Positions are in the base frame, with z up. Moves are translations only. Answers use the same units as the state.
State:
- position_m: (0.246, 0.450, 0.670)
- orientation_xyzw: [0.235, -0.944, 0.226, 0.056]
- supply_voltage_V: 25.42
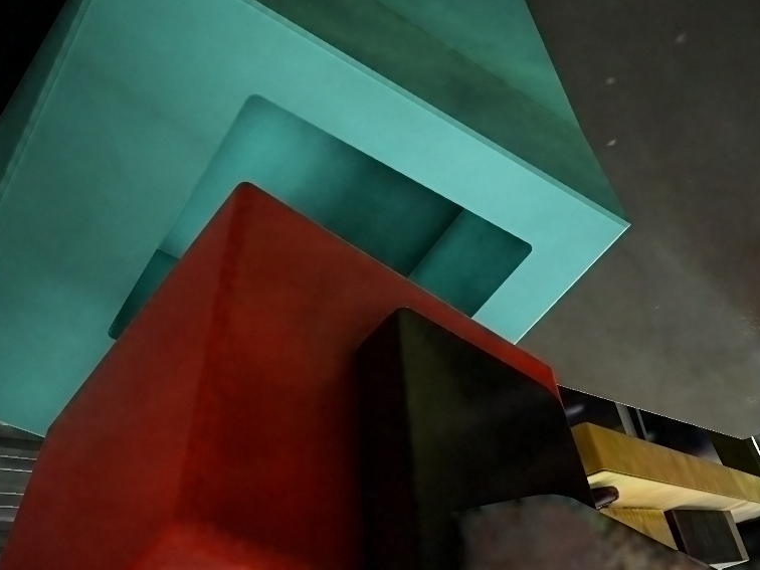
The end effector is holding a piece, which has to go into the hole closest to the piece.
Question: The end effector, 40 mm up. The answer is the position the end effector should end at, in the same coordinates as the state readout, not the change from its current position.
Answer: (0.246, 0.450, 0.710)
